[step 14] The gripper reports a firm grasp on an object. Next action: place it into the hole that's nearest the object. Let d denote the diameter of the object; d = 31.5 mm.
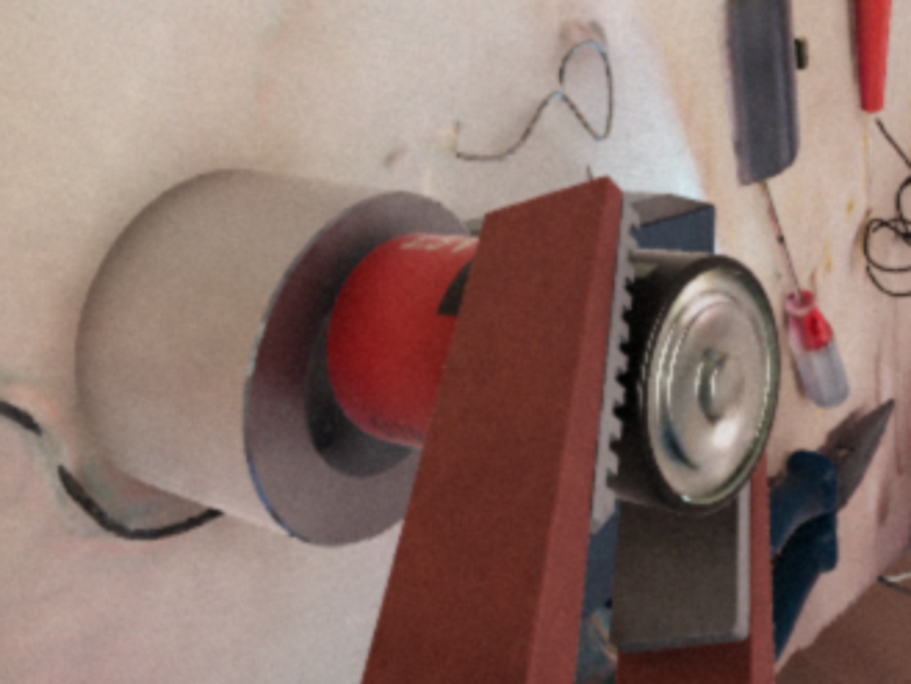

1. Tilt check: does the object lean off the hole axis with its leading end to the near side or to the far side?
Far side
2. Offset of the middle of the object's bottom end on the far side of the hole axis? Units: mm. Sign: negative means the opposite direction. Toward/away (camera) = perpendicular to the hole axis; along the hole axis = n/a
-2.4
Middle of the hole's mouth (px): [386, 366]
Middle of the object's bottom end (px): [409, 335]
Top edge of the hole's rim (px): [416, 260]
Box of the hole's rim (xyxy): [304, 258, 456, 477]
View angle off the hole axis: 50°
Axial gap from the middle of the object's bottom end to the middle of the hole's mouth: 4.7 mm
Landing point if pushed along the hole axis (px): [386, 330]
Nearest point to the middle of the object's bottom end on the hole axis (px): [409, 372]
